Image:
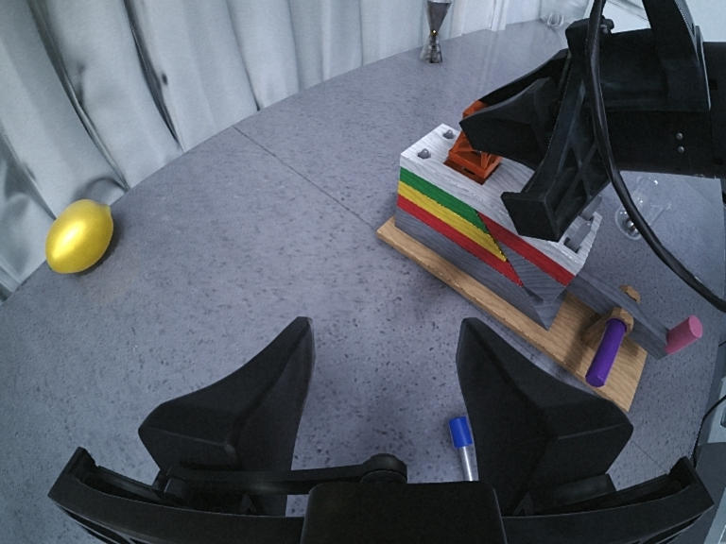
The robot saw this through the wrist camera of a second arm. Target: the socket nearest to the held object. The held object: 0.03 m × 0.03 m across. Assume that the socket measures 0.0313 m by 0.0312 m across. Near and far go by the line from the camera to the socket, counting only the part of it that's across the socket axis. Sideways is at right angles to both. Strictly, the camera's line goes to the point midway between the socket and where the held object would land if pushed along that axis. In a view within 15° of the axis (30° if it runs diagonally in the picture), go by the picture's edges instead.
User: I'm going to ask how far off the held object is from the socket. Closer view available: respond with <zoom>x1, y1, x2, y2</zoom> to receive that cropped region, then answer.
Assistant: <zoom>400, 90, 520, 210</zoom>
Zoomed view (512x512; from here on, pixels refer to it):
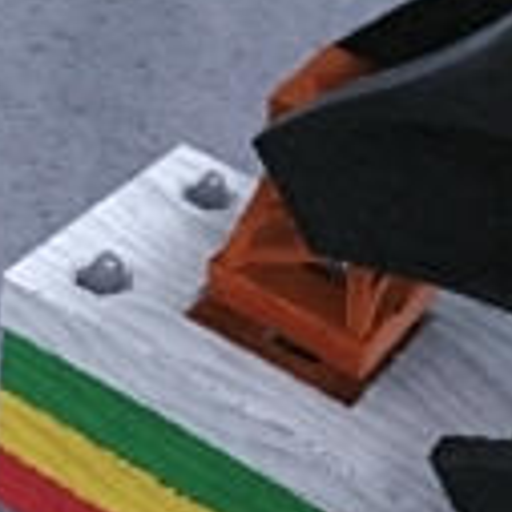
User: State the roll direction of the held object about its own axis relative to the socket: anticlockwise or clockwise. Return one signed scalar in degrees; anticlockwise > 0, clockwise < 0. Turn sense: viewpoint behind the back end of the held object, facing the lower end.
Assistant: -3.1
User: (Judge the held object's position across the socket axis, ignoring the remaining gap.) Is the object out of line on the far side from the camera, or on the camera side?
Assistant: On the far side from the camera, 3.5 mm.
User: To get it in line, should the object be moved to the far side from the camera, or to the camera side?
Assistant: To the camera side, 3.5 mm.
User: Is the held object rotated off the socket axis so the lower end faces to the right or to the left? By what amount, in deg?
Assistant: 7.2° right
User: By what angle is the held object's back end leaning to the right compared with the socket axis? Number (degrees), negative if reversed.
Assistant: -7.2
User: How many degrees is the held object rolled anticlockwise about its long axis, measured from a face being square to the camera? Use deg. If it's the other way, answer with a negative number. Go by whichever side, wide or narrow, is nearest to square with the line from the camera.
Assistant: -27.9
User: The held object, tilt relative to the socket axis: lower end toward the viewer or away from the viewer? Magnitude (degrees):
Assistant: 10.4° away
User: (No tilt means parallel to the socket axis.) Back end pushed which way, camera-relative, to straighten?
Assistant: Away from the camera.
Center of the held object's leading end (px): (331, 285)
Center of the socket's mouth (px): (308, 312)
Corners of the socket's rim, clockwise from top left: (176, 310), (272, 229), (432, 316), (348, 407)
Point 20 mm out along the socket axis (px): (336, 215)
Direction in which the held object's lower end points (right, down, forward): [0.19, 0.42, 0.89]
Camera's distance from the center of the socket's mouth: 24.6 cm
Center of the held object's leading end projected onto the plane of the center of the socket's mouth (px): (325, 304)
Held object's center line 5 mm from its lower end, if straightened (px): (338, 262)
